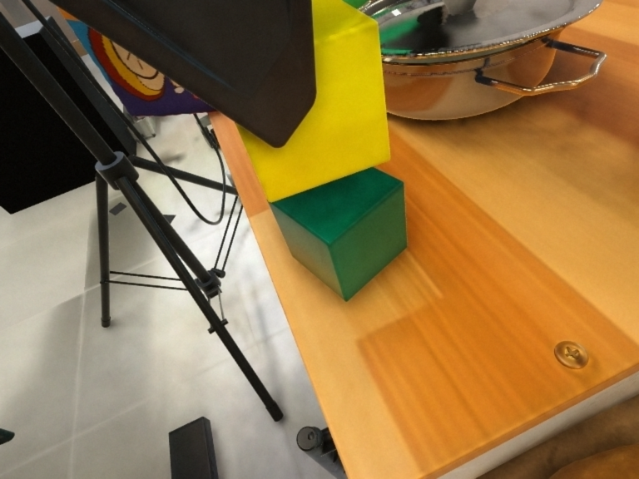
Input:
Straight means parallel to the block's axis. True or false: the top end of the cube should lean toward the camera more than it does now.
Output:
True
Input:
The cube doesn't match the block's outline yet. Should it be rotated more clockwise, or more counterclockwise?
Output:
It should be rotated more counterclockwise.
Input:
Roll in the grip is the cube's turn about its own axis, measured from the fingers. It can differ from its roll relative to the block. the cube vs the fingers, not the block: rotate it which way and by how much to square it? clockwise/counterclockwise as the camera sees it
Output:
counterclockwise, 10°
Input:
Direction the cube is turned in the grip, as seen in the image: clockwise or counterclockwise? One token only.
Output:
clockwise
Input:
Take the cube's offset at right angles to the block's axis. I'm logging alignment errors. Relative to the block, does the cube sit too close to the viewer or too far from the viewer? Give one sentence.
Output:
It sits too close to the viewer.
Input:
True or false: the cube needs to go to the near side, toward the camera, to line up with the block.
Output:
False
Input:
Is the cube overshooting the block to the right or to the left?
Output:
left
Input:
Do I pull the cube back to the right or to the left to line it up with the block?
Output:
right
